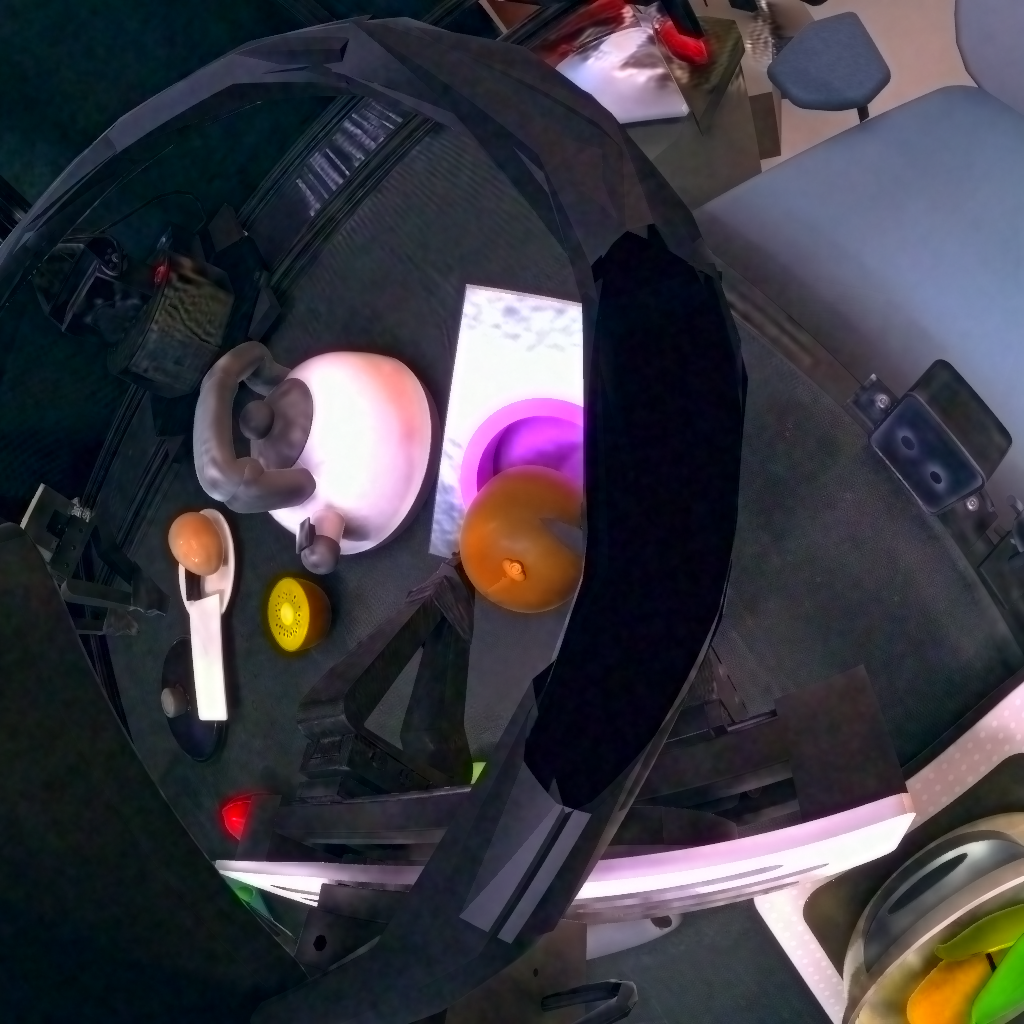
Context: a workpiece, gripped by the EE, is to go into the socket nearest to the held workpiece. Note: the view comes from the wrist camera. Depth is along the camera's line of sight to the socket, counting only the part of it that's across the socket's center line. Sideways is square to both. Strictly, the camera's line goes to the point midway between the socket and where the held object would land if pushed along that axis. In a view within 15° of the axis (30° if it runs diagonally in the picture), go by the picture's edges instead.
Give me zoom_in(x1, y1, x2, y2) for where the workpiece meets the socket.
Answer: zoom_in(360, 400, 770, 810)
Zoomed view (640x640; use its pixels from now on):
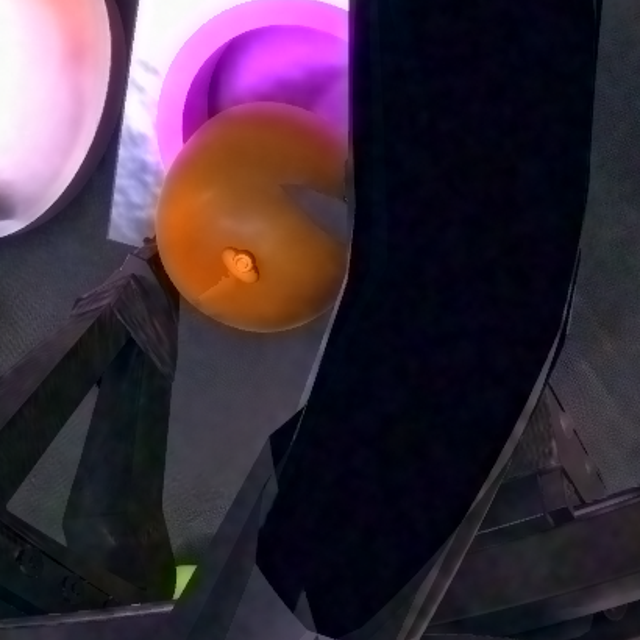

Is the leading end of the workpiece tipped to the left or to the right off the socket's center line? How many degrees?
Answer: 0 degrees

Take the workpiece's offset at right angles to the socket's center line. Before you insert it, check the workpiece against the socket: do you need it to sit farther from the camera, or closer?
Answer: Closer

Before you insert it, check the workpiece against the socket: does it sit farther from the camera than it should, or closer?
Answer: Farther

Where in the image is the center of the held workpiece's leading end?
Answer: (277, 200)

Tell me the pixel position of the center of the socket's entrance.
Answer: (293, 138)

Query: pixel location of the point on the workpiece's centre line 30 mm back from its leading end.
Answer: (244, 260)

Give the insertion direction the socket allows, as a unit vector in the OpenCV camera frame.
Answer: [0.25, -0.34, 0.91]

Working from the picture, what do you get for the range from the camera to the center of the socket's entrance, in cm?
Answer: 17.4 cm

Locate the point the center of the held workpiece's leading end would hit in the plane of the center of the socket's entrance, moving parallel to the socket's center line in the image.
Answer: (277, 199)

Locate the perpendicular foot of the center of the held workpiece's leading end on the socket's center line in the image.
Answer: (292, 138)

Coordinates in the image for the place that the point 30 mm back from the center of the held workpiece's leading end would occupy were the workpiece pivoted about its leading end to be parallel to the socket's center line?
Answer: (244, 259)

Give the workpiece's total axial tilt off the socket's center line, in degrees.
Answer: 0 degrees
